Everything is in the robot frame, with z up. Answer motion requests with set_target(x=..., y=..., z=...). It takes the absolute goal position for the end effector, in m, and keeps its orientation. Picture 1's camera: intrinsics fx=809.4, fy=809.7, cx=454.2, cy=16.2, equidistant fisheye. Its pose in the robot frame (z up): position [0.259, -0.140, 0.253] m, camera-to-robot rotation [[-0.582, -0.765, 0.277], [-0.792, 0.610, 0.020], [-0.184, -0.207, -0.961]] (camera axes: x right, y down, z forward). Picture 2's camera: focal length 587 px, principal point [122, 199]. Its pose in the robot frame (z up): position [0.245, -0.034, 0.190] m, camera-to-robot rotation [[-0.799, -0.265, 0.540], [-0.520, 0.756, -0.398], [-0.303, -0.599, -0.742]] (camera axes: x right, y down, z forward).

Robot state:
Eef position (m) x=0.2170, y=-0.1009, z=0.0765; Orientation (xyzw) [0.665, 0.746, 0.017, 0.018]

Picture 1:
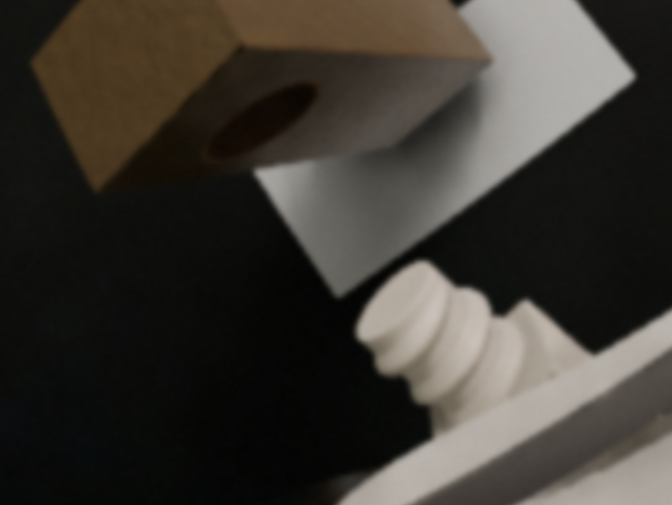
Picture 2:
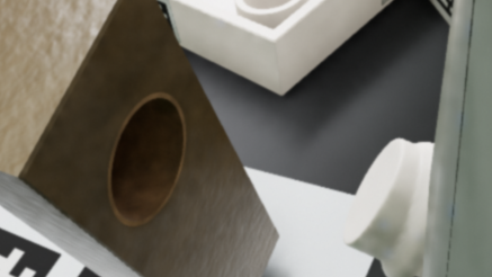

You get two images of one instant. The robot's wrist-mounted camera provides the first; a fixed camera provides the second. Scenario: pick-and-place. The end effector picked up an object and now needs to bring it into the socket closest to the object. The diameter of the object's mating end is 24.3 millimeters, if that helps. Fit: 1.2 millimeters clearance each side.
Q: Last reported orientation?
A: [0.665, 0.746, 0.017, 0.018]
